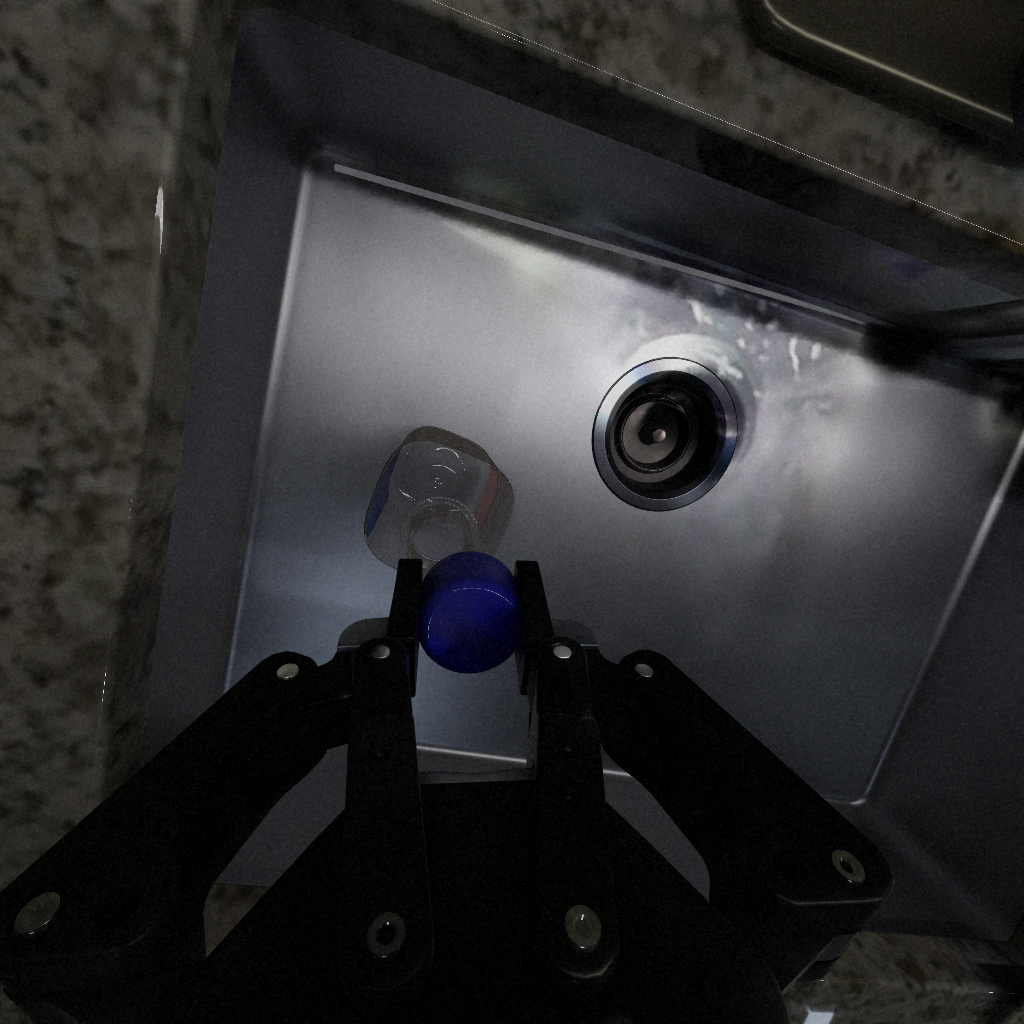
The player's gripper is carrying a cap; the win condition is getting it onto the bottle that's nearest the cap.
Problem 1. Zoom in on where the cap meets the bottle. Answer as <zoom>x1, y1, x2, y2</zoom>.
<zoom>360, 480, 550, 670</zoom>
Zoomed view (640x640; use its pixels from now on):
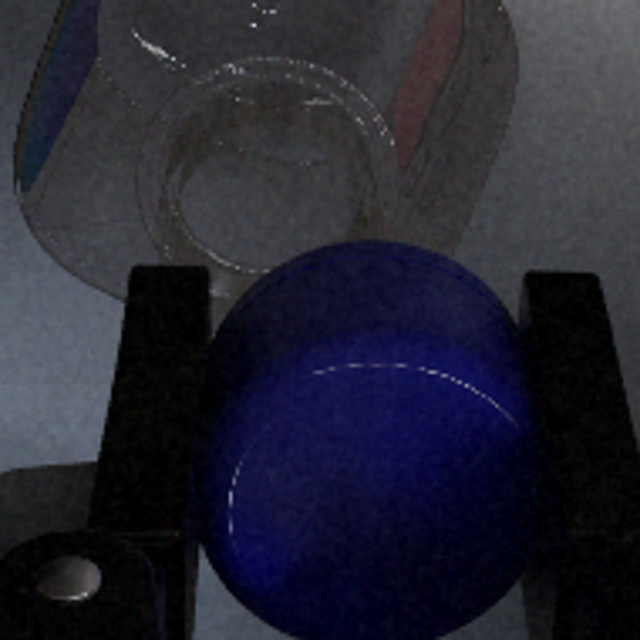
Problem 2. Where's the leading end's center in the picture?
[367, 390]
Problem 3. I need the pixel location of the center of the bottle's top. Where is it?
[270, 232]
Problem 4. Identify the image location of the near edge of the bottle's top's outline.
[261, 121]
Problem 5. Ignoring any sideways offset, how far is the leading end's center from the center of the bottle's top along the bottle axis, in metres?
0.031 m
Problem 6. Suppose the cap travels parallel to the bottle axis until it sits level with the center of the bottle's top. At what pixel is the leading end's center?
[352, 285]
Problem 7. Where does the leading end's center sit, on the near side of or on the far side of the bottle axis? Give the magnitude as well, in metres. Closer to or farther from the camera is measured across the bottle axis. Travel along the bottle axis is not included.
0.007 m to the far side
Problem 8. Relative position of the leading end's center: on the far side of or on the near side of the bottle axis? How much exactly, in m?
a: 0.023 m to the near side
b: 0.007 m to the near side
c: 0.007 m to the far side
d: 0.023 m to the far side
c
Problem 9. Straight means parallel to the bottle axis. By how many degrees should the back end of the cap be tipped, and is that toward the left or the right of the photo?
2°, toward the right.
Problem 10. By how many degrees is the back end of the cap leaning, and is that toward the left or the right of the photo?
2°, toward the left.
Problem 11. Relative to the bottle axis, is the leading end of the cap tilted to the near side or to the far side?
Near side
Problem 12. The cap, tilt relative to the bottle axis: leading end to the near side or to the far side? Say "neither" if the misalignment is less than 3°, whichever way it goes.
Near side
